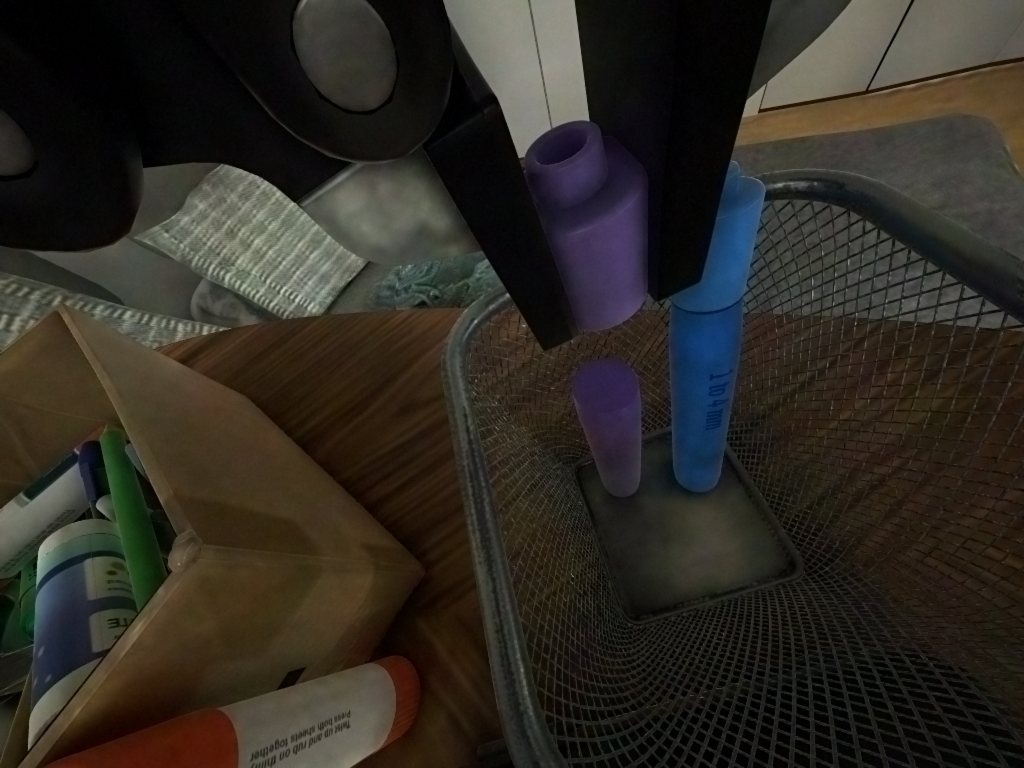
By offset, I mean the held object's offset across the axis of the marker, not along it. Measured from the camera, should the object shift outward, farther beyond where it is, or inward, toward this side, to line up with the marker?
Inward
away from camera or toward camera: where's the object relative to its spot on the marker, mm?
away from camera, 2 mm
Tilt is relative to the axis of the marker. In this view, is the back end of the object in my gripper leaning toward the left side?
Yes
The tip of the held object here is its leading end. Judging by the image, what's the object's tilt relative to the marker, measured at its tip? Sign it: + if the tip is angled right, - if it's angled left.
5°
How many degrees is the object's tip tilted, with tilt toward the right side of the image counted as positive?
5°
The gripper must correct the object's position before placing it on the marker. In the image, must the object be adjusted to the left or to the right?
To the left
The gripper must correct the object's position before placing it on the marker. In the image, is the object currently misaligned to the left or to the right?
To the right
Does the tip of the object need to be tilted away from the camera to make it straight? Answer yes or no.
no
